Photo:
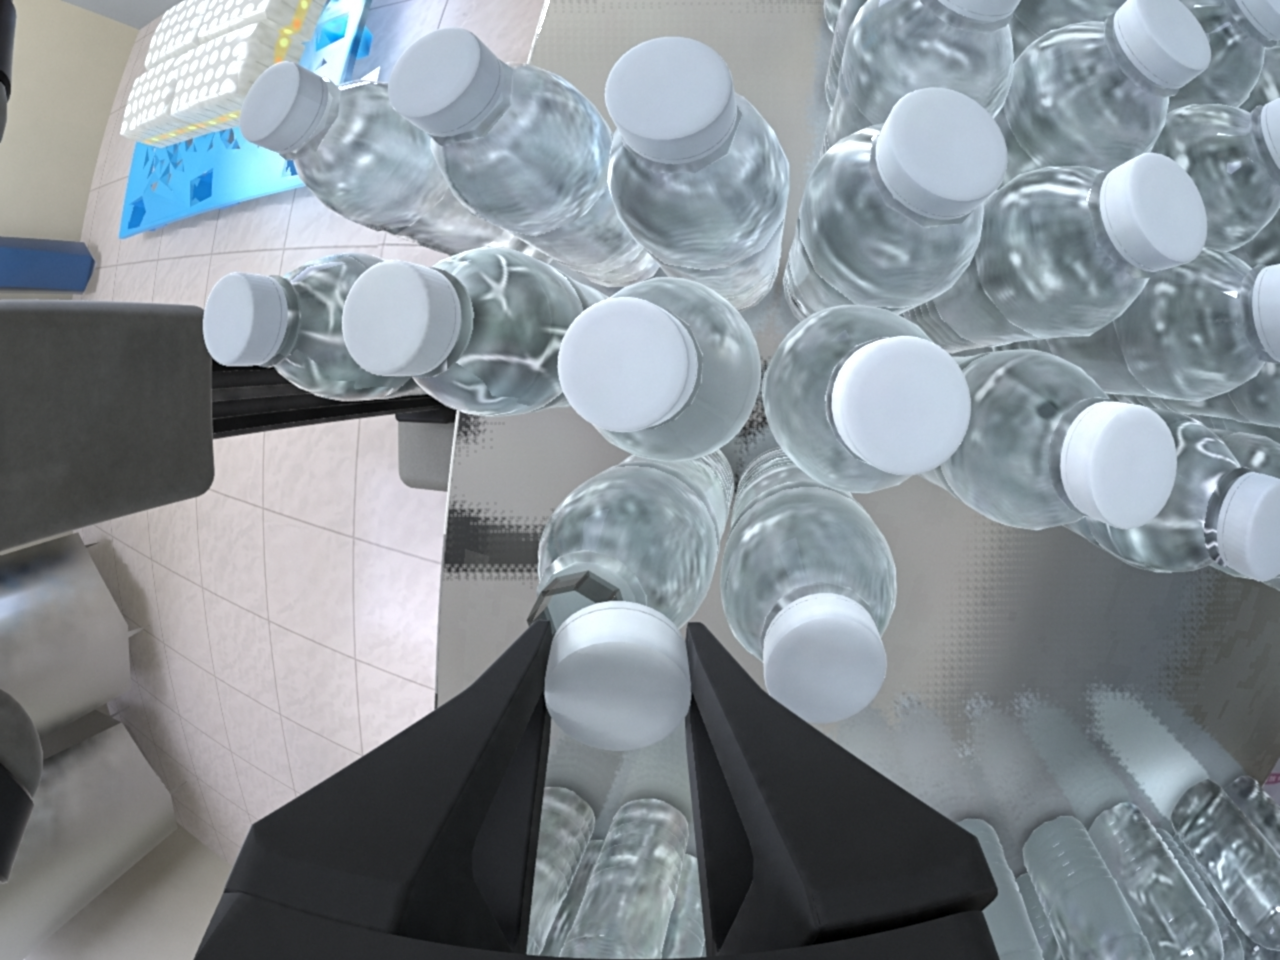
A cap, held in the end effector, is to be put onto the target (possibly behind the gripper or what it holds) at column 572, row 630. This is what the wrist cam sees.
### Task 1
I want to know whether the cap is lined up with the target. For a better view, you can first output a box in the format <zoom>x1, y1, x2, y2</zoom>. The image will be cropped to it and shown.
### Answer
<zoom>470, 470, 810, 810</zoom>
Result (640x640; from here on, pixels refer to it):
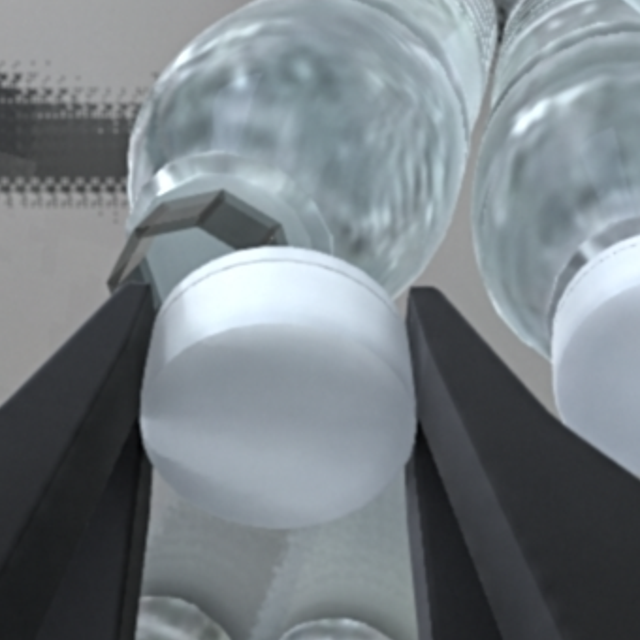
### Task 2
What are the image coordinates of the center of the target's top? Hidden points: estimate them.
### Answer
x=192, y=301
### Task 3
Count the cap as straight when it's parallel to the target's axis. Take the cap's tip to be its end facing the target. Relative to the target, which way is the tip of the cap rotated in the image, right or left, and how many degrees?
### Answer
Left, 13 degrees
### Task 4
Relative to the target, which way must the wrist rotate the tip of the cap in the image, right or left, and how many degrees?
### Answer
Right, 13 degrees
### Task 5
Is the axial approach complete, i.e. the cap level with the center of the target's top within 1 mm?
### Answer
No
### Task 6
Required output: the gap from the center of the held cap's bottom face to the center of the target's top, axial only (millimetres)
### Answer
13
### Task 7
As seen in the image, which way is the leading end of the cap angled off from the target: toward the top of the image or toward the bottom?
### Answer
top
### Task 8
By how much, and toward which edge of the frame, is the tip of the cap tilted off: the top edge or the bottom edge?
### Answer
8° toward the top edge
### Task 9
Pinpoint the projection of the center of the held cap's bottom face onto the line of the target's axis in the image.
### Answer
x=156, y=348
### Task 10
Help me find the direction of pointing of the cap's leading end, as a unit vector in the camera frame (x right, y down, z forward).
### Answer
[-0.02, -0.31, 0.95]
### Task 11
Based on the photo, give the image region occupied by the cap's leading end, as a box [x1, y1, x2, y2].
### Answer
[151, 244, 408, 450]
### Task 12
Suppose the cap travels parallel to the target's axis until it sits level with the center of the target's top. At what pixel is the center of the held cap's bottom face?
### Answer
x=306, y=304
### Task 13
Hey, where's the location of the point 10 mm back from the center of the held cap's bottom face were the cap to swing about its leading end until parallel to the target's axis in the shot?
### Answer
x=256, y=397
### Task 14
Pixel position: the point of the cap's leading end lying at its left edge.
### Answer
x=151, y=355
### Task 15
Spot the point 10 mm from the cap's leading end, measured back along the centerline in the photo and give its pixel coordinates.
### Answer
x=278, y=410
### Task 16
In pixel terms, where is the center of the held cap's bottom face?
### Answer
x=279, y=354
